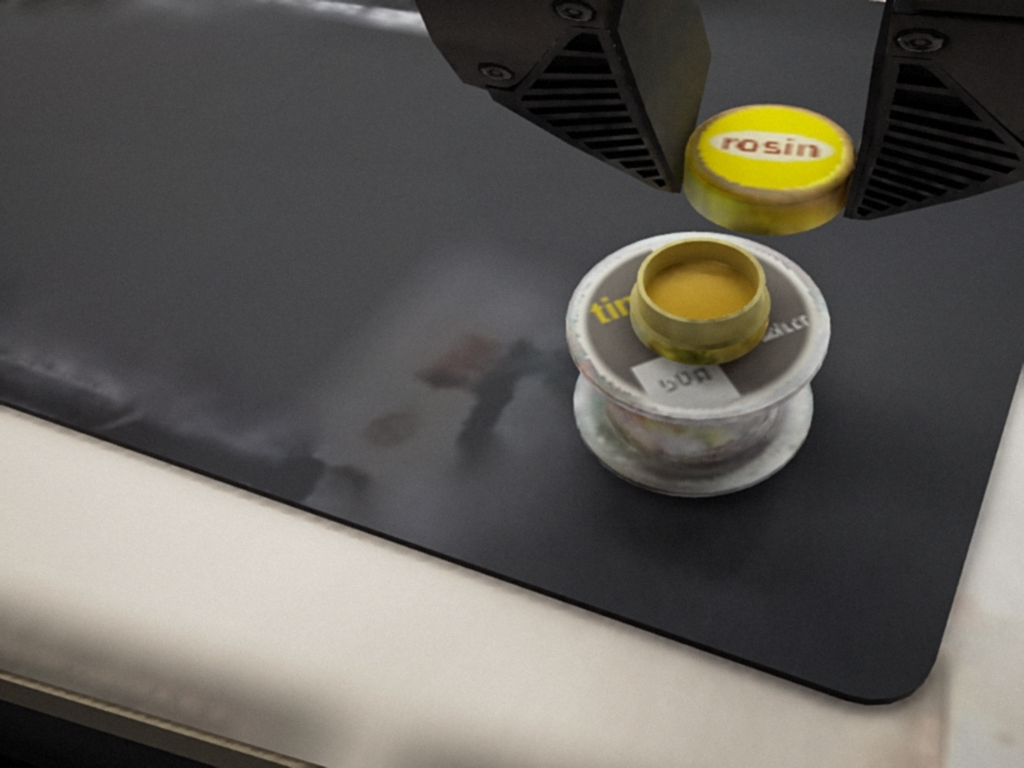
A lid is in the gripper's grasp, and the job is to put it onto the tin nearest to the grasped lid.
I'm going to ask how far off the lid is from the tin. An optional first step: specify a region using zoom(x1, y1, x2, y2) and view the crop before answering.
zoom(580, 150, 950, 520)
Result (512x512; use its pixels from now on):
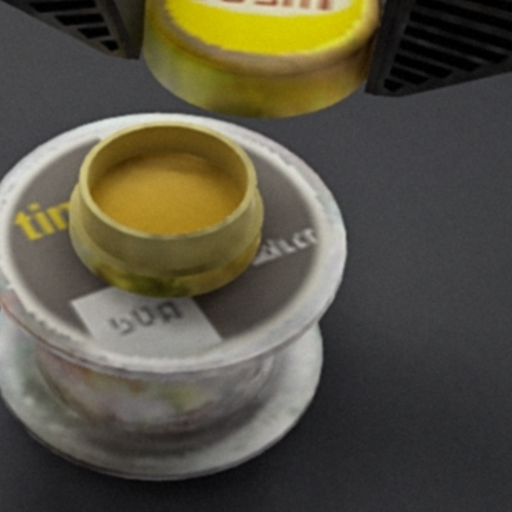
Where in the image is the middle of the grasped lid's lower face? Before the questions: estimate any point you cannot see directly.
(256, 46)
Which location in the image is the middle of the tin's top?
(166, 177)
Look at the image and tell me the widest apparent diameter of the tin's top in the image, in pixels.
177 px
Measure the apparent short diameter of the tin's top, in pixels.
119 px
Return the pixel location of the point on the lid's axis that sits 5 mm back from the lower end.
(260, 14)
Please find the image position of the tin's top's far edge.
(173, 119)
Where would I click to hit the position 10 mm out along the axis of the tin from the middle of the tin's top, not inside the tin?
(169, 127)
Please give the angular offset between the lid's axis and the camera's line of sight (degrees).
54 deg
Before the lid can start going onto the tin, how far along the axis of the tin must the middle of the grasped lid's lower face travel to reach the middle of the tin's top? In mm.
27.4 mm
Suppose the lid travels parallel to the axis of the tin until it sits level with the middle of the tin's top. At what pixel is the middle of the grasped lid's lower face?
(239, 194)
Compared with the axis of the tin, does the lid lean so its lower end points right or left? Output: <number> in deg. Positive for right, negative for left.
-1
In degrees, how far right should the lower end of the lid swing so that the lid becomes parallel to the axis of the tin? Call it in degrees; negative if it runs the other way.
1
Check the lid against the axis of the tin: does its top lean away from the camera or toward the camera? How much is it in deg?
Away, 1 deg
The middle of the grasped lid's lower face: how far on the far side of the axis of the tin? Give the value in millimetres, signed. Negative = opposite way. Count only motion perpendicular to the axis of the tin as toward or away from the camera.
-2.9
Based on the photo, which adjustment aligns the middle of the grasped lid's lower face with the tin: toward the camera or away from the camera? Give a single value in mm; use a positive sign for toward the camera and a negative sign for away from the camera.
-2.9
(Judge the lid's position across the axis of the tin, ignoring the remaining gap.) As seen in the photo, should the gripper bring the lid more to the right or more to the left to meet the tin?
It should bring it more to the left.
